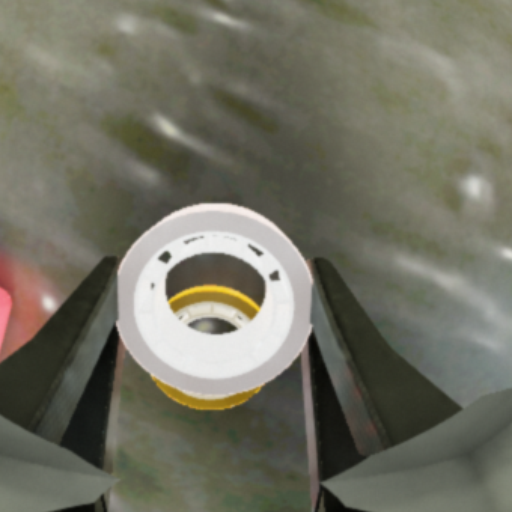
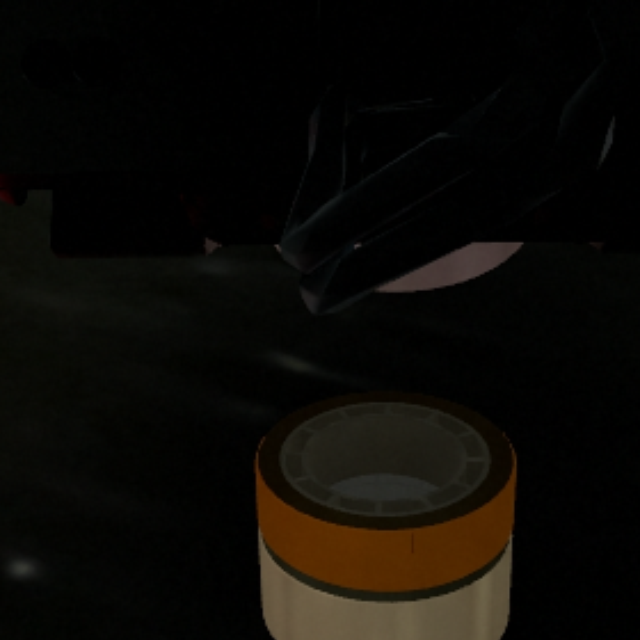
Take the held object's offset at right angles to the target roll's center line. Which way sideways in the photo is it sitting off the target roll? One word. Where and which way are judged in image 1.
right

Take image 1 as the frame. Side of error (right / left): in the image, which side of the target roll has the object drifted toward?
Right

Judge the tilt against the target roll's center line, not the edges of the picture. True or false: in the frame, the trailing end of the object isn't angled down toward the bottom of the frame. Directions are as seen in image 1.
False

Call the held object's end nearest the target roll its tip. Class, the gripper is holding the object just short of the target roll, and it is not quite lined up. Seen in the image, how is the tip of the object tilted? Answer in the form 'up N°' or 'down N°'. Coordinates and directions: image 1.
up 8.2°

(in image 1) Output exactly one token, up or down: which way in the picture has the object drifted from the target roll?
up
